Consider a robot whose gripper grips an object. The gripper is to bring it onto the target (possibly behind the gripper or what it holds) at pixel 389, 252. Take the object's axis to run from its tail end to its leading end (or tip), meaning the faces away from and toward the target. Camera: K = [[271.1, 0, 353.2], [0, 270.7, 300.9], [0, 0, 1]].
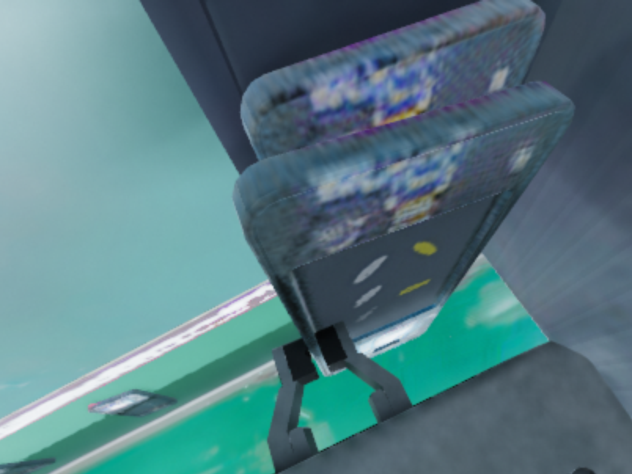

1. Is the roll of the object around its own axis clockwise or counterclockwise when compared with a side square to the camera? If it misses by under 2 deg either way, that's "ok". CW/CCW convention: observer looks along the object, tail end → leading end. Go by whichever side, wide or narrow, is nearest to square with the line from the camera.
Clockwise
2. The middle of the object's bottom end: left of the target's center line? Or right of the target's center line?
Left
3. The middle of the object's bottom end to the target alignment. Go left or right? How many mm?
15.6 mm right
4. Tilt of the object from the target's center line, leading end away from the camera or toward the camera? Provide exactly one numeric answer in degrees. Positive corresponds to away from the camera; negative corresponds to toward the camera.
1
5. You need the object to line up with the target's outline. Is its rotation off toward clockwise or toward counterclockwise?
It's off toward clockwise.
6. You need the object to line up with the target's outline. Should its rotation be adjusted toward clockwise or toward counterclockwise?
It should be adjusted toward counterclockwise.
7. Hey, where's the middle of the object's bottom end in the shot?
(378, 294)
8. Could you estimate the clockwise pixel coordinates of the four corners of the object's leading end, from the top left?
(214, 169), (562, 69), (416, 323), (320, 365)
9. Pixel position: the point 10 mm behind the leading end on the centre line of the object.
(387, 310)
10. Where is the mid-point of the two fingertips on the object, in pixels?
(308, 335)
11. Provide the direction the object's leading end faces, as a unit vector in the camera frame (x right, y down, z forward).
[-0.41, -0.82, 0.40]
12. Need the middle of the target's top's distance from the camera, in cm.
14.9 cm
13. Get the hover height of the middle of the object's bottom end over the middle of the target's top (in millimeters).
18.3
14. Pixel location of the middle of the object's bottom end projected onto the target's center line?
(406, 280)
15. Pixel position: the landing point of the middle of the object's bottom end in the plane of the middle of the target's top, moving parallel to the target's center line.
(363, 266)
